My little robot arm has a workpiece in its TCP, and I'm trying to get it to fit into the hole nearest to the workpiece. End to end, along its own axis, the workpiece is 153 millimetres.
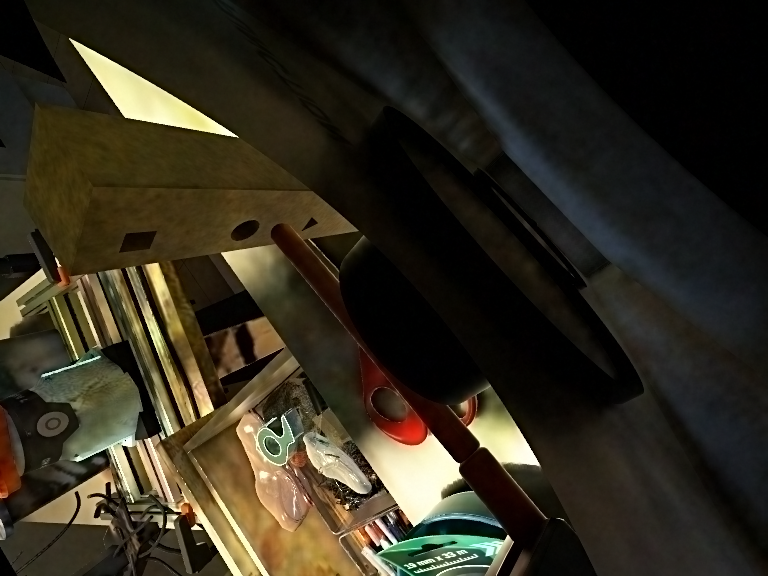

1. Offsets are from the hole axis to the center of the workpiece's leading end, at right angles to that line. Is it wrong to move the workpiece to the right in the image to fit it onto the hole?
Yes
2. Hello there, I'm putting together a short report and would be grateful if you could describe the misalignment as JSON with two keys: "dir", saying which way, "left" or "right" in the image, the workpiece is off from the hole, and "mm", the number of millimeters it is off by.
{"dir": "right", "mm": 10.5}
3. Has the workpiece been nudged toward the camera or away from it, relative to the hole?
Toward it
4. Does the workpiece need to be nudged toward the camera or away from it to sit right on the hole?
Away from it
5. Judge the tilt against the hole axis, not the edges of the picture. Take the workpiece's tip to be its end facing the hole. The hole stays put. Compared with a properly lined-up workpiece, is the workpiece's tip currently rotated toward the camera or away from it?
The tip is rotated 14° away from the camera.
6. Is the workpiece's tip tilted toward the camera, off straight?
No.
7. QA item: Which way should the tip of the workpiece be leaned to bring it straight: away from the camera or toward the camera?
The tip should be leaned 14° toward the camera.
